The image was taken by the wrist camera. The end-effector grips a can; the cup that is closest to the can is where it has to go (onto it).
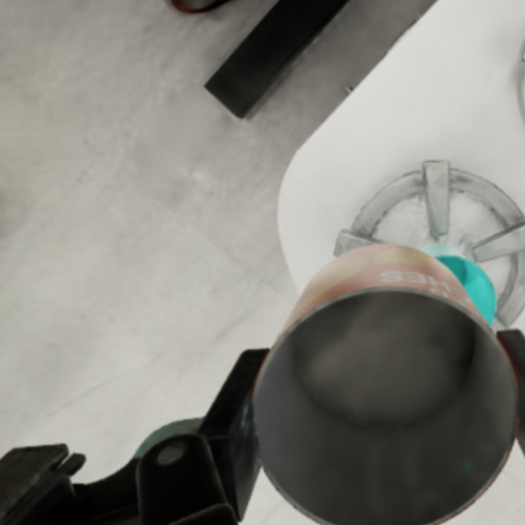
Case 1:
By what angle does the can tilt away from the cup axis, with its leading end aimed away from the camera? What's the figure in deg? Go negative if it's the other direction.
-1
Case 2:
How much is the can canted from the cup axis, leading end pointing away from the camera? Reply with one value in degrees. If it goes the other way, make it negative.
-1
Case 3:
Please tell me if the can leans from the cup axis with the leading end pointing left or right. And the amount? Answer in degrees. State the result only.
4 degrees left
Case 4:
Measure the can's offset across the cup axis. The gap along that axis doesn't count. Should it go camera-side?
No.
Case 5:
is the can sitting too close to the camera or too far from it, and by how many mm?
too close to the camera, 10.1 mm
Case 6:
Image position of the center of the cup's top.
[447, 304]
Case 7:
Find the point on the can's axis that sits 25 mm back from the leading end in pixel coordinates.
[386, 362]
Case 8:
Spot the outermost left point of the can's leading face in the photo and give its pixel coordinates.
[293, 342]
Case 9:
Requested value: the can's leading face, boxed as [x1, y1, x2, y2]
[293, 244, 473, 416]
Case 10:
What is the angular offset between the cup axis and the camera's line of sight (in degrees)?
18
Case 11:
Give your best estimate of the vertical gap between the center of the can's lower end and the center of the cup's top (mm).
59.1
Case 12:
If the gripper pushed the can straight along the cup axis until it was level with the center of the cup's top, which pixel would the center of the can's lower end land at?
[391, 289]
